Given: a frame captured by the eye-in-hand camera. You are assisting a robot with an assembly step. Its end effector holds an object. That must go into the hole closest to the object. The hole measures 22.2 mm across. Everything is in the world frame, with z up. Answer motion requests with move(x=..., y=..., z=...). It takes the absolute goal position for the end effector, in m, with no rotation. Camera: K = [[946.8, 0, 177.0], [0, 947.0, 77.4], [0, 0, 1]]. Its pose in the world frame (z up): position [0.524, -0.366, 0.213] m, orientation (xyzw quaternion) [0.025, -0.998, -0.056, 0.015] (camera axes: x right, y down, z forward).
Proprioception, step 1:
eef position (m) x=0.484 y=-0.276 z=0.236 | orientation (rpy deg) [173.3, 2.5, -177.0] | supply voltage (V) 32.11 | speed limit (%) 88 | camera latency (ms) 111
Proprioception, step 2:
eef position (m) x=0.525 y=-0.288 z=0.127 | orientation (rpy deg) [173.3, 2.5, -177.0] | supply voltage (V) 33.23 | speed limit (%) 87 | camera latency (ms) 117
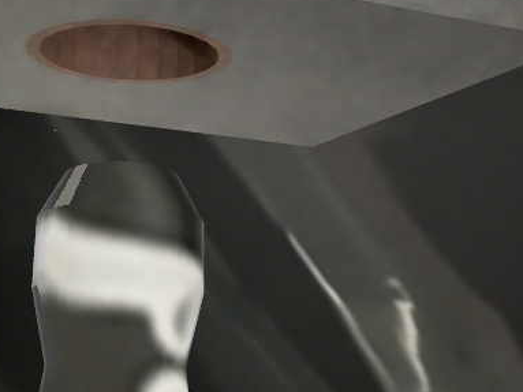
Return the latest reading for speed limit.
87%
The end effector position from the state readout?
x=0.525 y=-0.288 z=0.127
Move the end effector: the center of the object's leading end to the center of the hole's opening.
move(x=0.525, y=-0.303, z=0.123)
